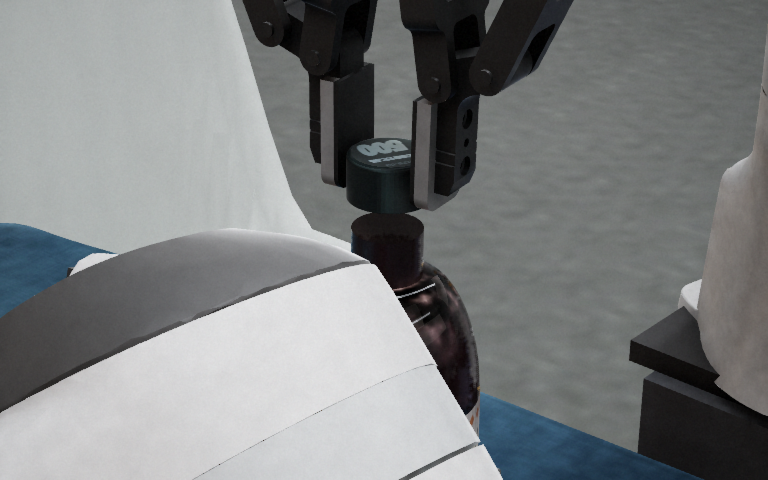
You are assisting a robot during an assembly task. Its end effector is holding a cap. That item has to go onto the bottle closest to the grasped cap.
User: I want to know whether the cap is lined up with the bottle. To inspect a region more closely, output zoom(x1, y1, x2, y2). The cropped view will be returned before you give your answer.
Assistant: zoom(340, 170, 470, 300)
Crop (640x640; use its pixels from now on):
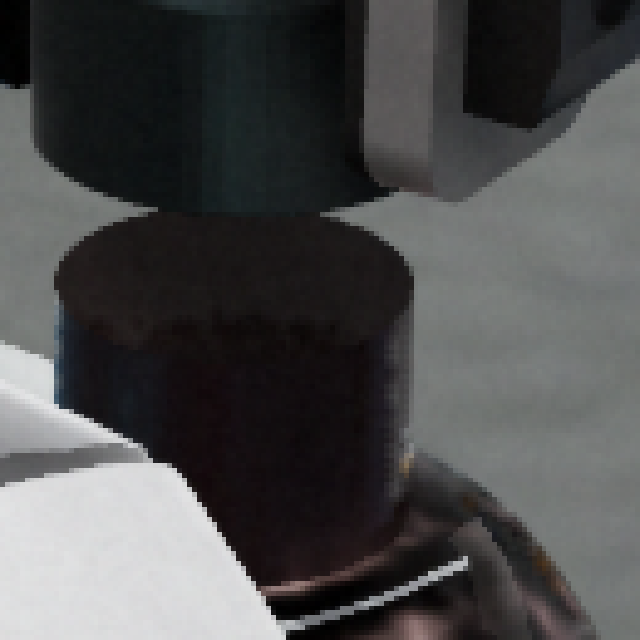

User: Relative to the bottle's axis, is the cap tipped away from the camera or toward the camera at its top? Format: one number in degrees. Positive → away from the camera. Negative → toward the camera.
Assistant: 1

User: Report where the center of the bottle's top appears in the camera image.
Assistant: [233, 280]

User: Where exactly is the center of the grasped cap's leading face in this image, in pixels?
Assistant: [241, 132]

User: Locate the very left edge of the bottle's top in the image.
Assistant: [52, 278]

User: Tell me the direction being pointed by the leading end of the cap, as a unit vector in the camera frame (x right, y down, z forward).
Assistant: [-0.01, 0.91, 0.42]

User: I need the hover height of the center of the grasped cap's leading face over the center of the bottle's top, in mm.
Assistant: 11

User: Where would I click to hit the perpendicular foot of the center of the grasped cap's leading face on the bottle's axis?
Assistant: [236, 135]

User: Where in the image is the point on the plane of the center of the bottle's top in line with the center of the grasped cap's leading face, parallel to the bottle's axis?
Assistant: [239, 277]
